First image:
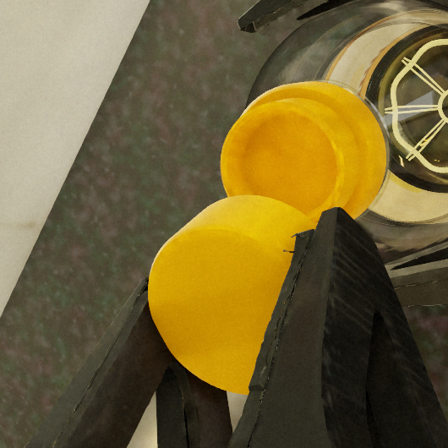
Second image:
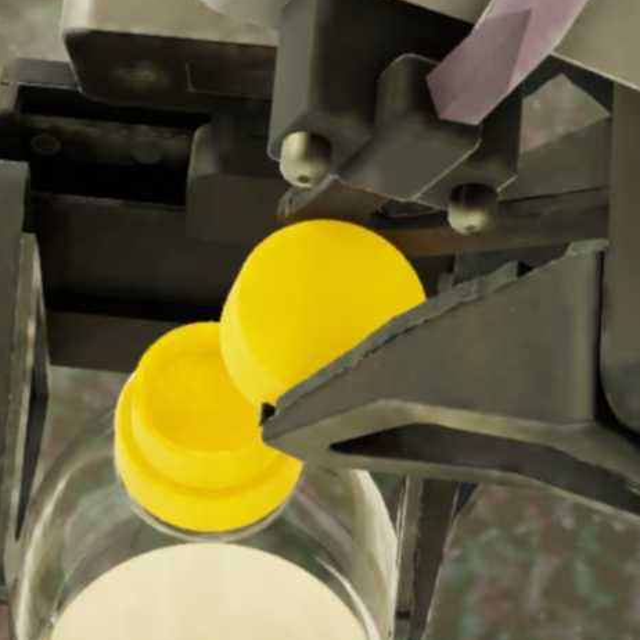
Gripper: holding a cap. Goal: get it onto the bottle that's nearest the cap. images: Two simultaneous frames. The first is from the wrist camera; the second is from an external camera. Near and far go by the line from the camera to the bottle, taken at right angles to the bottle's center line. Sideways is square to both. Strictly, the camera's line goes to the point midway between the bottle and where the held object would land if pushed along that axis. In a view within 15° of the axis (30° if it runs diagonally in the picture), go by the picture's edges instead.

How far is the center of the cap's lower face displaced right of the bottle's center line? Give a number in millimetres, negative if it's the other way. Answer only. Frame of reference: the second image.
15.8

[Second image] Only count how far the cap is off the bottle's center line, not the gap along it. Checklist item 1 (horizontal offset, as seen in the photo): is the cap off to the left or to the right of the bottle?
Right

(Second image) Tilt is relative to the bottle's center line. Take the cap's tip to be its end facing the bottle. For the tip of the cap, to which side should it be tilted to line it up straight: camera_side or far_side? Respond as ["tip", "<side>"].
["tip", "camera_side"]

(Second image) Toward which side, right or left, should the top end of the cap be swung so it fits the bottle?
left

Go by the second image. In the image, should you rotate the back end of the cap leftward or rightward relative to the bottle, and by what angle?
Leftward, 10°

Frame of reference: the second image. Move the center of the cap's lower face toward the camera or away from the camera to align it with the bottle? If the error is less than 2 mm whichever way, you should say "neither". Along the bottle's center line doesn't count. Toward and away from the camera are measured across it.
Away

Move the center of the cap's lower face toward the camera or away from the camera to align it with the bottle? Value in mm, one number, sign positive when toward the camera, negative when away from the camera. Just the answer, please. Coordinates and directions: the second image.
-2.4
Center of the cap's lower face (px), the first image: (261, 278)
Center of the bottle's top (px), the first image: (279, 168)
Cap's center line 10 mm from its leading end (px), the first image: (235, 307)
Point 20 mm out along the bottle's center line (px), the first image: (237, 182)
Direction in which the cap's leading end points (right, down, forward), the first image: [0.39, -0.36, 0.85]
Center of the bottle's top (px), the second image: (210, 388)
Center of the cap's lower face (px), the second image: (315, 340)
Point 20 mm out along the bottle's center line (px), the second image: (210, 325)
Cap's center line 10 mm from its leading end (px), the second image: (329, 314)
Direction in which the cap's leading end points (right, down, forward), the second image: [-0.16, 0.31, 0.94]
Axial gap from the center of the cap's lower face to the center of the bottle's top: 21.1 mm
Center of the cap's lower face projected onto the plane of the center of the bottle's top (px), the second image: (309, 406)
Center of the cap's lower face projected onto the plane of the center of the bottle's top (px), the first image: (302, 250)

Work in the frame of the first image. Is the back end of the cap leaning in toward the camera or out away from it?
away
